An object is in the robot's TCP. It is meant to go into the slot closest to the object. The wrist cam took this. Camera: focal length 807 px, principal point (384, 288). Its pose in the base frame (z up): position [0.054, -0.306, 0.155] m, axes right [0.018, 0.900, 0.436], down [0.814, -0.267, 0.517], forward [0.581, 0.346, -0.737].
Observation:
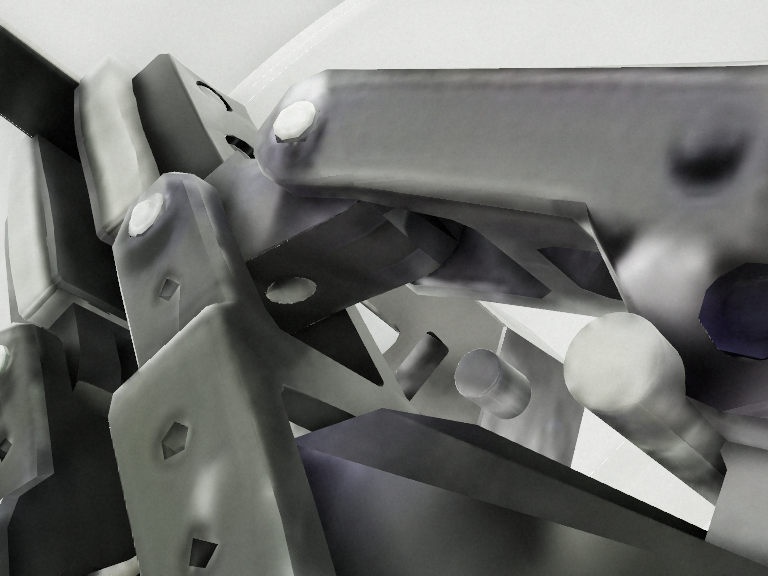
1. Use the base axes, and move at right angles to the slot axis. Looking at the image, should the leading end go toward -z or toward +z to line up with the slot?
+z
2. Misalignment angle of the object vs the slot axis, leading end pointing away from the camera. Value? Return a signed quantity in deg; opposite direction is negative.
-3
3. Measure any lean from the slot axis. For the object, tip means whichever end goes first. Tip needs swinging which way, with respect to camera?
Away from the camera.
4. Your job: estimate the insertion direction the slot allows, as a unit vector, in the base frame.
[0.71, 0.70, 0.00]
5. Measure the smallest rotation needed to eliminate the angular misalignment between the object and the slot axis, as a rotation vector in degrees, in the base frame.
[-3, 3, 6]
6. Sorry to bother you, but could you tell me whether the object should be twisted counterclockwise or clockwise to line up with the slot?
Counterclockwise
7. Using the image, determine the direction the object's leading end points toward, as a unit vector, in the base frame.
[0.77, 0.63, 0.08]
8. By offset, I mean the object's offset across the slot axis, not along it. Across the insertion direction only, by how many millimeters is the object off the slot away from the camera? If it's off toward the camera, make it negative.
+4 mm
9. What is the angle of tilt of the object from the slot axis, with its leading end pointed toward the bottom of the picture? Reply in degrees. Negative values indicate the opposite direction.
7
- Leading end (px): (380, 349)
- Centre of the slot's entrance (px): (414, 371)
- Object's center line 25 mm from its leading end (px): (293, 284)
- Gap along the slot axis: 7 mm
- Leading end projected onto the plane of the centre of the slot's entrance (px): (401, 360)
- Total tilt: 7°
